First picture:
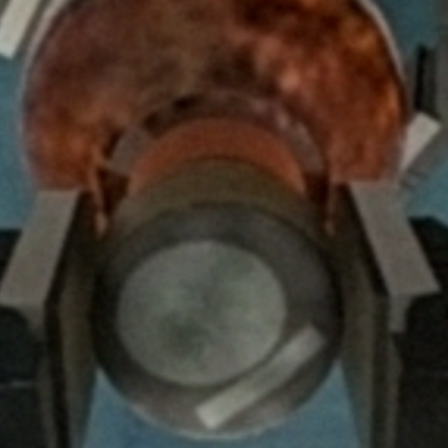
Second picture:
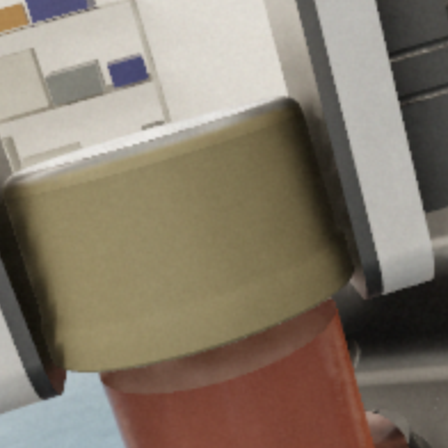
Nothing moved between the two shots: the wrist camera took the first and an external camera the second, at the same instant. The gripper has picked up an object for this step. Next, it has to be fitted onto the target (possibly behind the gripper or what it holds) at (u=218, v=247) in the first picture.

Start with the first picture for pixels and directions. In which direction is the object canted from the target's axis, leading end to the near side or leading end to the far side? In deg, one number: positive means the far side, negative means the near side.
+5
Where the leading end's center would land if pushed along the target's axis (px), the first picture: (215,265)
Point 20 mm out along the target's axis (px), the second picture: (159,147)
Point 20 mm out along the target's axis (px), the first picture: (221,314)
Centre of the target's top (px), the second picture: (217,335)

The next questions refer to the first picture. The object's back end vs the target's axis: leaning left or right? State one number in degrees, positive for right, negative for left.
0

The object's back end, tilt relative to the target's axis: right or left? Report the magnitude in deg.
0°
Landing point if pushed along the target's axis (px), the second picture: (214,344)
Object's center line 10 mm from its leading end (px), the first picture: (216,303)
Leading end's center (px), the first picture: (215,277)
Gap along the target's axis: 3.7 mm
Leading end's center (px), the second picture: (204,311)

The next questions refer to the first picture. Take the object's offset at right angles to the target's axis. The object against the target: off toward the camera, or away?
away

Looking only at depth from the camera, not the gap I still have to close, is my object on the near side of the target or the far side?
It's on the far side.
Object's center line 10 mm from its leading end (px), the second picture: (174,214)
